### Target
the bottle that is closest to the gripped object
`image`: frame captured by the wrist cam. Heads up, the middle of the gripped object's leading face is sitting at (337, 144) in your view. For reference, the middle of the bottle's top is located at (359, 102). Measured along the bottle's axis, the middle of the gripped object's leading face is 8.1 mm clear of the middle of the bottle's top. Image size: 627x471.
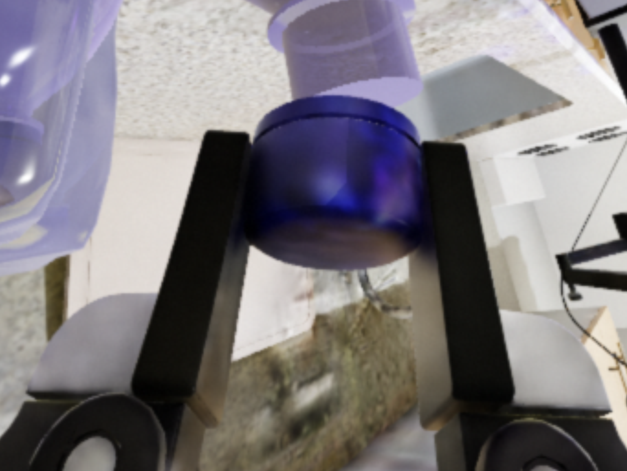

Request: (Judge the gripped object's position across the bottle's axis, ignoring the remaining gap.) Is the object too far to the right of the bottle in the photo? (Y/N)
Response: N
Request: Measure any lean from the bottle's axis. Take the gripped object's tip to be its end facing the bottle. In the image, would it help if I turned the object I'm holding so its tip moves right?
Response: No
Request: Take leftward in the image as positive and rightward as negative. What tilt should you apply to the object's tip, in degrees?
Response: 11°
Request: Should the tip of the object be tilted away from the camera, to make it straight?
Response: No
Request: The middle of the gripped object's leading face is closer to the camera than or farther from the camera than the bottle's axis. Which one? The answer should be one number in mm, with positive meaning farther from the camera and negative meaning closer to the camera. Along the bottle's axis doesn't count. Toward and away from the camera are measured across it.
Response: -3.6
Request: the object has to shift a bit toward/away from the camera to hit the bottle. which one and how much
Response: away, 3.6 mm
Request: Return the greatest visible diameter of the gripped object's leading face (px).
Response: 166
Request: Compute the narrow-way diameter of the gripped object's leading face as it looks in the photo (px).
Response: 86
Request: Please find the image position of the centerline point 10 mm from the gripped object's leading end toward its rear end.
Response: (335, 194)
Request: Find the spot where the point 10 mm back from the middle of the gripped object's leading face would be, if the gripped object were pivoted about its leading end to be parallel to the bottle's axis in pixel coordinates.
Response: (347, 198)
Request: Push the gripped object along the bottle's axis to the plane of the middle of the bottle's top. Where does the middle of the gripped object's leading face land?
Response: (329, 103)
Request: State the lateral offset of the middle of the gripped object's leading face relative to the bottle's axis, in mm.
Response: 6.8
